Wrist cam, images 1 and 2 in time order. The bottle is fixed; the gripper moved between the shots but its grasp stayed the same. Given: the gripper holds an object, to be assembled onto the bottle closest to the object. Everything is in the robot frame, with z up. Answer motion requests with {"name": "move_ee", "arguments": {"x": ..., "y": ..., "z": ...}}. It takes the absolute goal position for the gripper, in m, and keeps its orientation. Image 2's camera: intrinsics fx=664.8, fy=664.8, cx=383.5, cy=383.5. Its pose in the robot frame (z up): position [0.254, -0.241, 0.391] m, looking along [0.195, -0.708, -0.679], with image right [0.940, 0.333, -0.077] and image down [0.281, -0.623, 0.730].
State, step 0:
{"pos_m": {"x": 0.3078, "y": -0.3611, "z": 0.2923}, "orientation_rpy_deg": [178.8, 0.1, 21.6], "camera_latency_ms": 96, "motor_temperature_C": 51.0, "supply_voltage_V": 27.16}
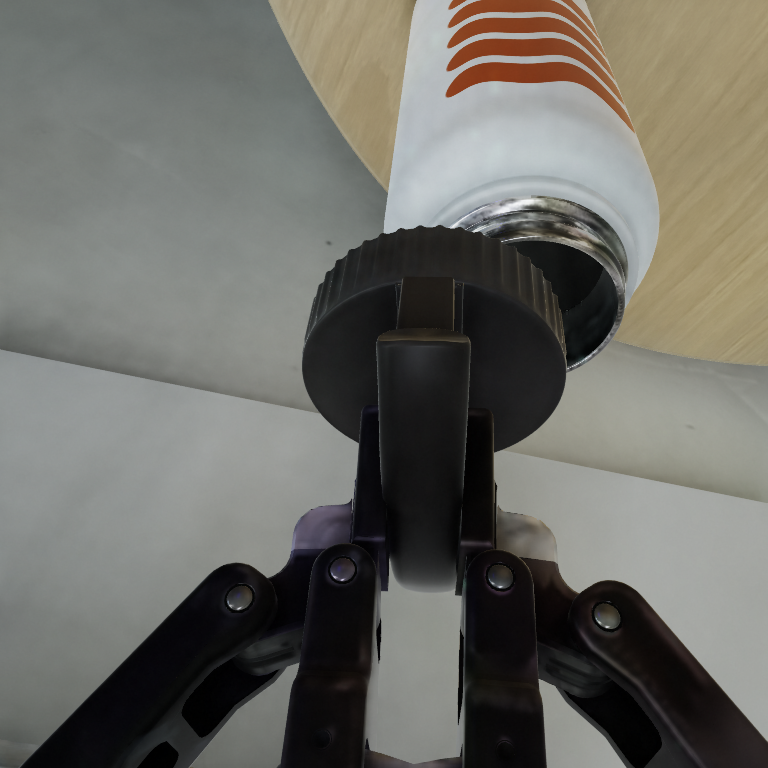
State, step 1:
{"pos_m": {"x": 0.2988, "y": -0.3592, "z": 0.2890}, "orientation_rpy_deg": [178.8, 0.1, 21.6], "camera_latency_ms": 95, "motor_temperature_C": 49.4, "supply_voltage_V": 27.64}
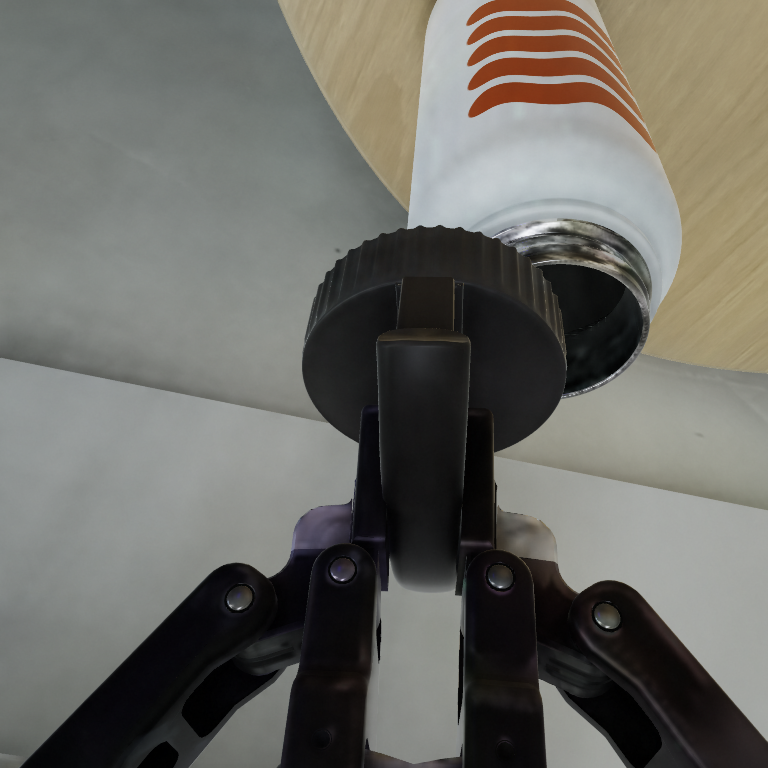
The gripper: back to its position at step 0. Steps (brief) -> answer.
Now at {"x": 0.2988, "y": -0.3592, "z": 0.2890}
Move by {"x": 0.0090, "y": -0.0019, "z": 0.0033}
x: 0.2988 + 0.0090 = 0.3078
y: -0.3592 - 0.0019 = -0.3611
z: 0.2890 + 0.0033 = 0.2923
Answer: {"name": "move_ee", "arguments": {"x": 0.3078, "y": -0.3611, "z": 0.2923}}

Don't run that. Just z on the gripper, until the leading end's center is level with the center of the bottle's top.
{"name": "move_ee", "arguments": {"x": 0.2988, "y": -0.3592, "z": 0.2777}}
